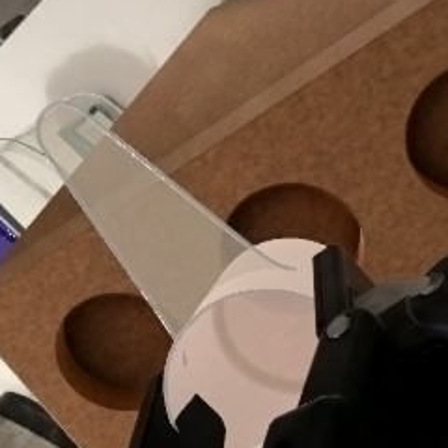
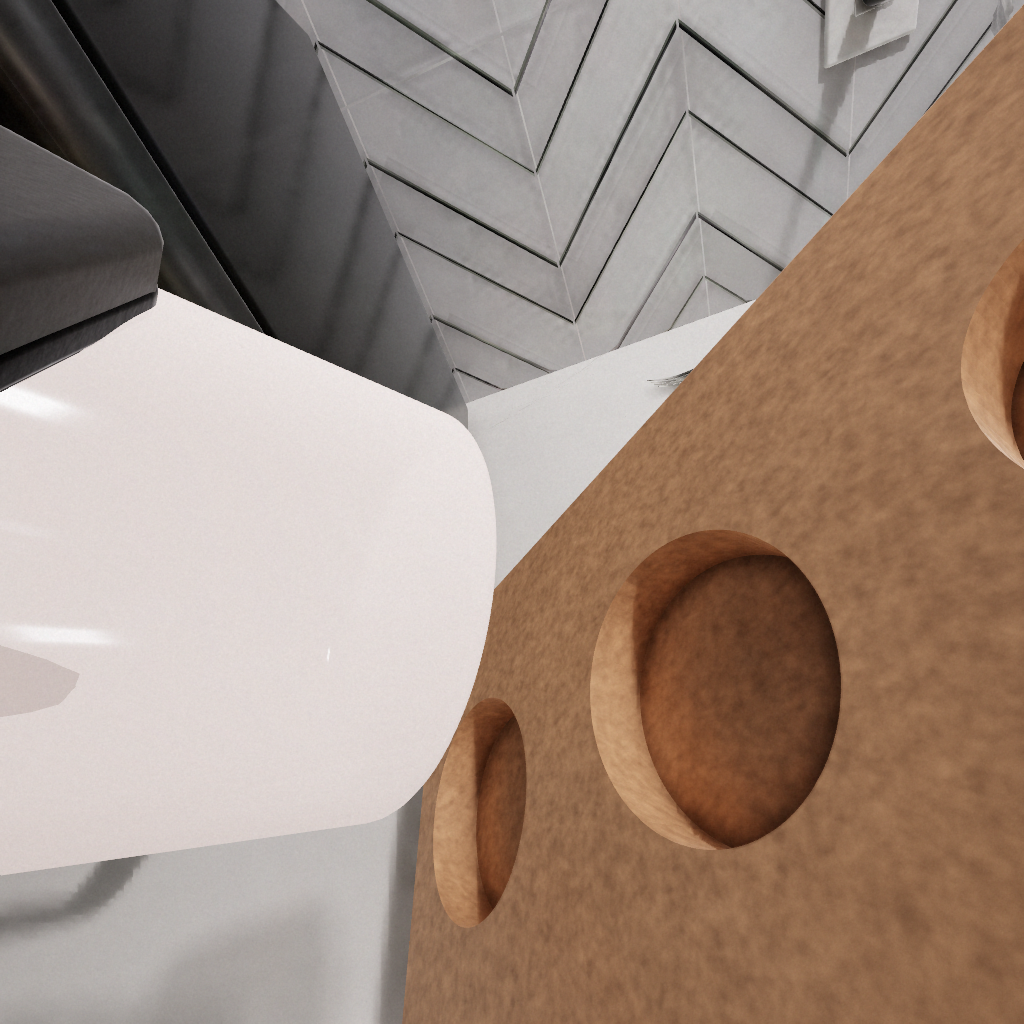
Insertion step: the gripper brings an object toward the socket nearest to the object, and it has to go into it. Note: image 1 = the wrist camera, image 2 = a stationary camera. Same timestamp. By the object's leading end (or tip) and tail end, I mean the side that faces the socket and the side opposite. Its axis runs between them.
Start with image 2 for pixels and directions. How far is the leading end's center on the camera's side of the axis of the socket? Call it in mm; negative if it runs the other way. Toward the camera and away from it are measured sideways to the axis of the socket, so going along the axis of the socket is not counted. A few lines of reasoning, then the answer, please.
Image 2: leading end at (407, 599), socket at (683, 668)
Image 1: leading end at (293, 314), socket at (291, 250)
Let g be the gap along the axis, d the offset away from image 2's camera, and s the offset downward in image 2
s ≈ 2.2 mm
In image 2 it looks 31.1 mm out along the axis: 0.69 g + 0.72 d - 0.01 s = 31.1
In image 1 it looks -0.3 mm across the axis (right is positive): 0.99 d + 0.13 s = -0.3
Solving: g = 45.7 mm, d = -0.6 mm
Final answer: 0.6

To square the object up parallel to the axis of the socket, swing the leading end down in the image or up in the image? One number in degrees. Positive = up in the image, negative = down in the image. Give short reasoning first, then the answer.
Leading end at (407, 599)
30 mm back along its center line: (80, 548)
If it were straight, that would be at (110, 508)
The difference has a component of 44.3 px down in the image
At about 11.66 px/mm, that's 44.3 / 11.66 = 3.8 mm
Its tail end leans asin(3.8 / 30) = 7° that way, so its leading end points up in the image
Final answer: -7

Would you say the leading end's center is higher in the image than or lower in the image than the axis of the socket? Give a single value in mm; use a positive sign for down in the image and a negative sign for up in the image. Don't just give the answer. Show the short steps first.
Leading end at (407, 599), socket at (683, 668)
Gap along the axis ≈ 45.7 mm
Pushed straight in, it lands at (683, 683)
Its miss has a component of 14.5 px down in the image
Scale that way ≈ 6.58 px/mm
Offset = 14.5 / 6.58 = 2.2 mm
Final answer: 2.2

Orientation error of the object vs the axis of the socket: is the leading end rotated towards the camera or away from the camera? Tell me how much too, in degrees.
away, 7 degrees

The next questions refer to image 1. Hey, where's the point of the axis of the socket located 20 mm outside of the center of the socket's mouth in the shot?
(292, 278)

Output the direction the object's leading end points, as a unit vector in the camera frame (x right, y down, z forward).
[0.18, -0.19, 0.97]

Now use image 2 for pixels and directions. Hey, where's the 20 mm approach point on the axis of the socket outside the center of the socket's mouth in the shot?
(581, 635)

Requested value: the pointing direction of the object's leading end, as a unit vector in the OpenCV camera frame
[0.82, 0.24, 0.51]

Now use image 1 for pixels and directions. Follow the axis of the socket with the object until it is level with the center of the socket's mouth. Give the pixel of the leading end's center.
(290, 244)

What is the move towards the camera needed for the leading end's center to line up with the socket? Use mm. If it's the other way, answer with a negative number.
-2.3

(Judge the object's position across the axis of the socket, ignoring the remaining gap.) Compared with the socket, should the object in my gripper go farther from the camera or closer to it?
It should go farther from the camera.
